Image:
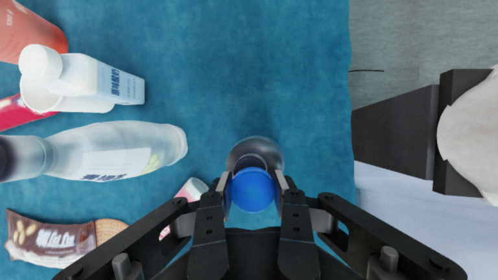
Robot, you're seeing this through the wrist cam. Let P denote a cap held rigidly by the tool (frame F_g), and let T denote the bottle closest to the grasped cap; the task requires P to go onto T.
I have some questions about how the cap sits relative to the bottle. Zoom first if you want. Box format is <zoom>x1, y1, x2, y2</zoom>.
<zoom>220, 140, 320, 240</zoom>
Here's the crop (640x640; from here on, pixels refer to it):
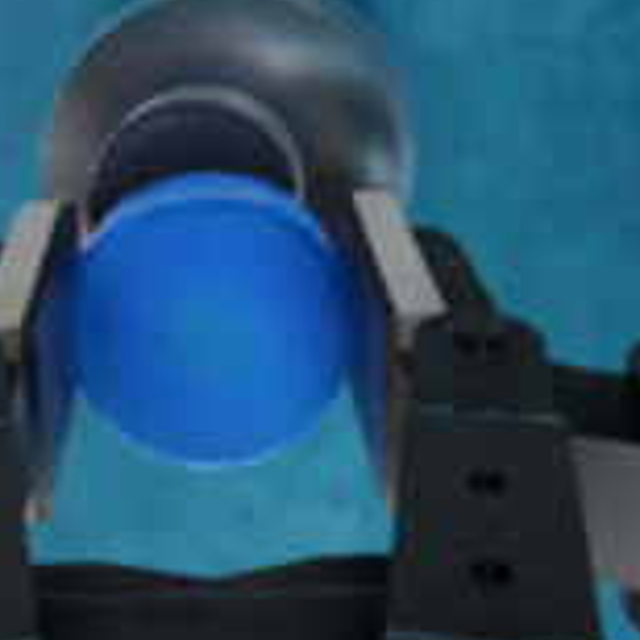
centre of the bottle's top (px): (189, 207)
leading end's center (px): (208, 297)
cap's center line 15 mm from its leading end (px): (210, 333)
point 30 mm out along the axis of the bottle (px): (154, 261)
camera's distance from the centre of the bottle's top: 15.6 cm
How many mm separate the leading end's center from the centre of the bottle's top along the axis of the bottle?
Can't tell exactly from nearly end-on: about 0 to 7 mm. A side view would settle it.
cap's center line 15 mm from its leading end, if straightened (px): (194, 332)
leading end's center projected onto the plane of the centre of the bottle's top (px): (210, 293)
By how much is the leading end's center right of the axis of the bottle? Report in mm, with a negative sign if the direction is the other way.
+3
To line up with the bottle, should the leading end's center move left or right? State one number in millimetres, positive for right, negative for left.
-3
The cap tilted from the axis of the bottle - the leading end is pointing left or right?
left
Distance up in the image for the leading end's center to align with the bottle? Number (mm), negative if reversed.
+11
